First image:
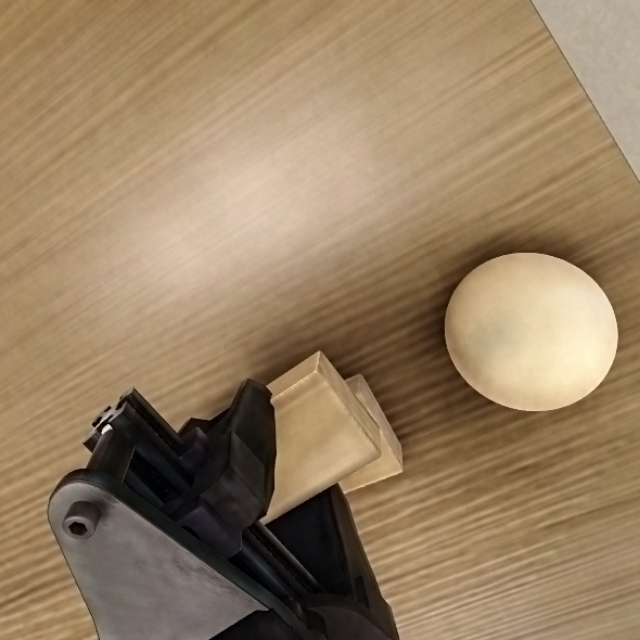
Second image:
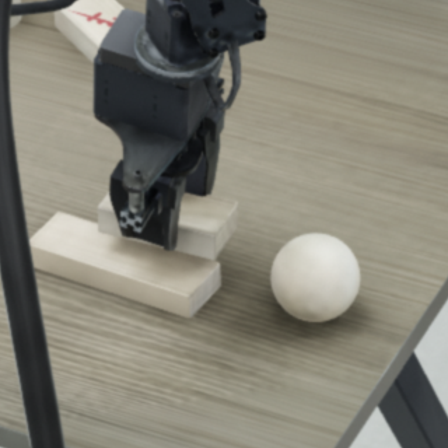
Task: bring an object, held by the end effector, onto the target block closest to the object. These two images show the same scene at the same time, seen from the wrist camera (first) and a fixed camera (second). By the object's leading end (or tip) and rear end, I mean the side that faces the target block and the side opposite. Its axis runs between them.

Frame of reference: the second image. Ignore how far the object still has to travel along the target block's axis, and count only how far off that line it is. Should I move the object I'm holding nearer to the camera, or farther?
I should move it nearer.

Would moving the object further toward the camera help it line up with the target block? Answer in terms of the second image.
Yes

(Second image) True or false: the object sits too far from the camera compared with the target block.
True

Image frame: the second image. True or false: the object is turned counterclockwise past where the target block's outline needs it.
True

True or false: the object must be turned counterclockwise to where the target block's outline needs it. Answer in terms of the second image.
False

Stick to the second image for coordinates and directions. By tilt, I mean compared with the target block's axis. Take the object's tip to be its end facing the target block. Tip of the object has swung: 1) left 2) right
1

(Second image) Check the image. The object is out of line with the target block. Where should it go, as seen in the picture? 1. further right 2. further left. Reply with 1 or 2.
2
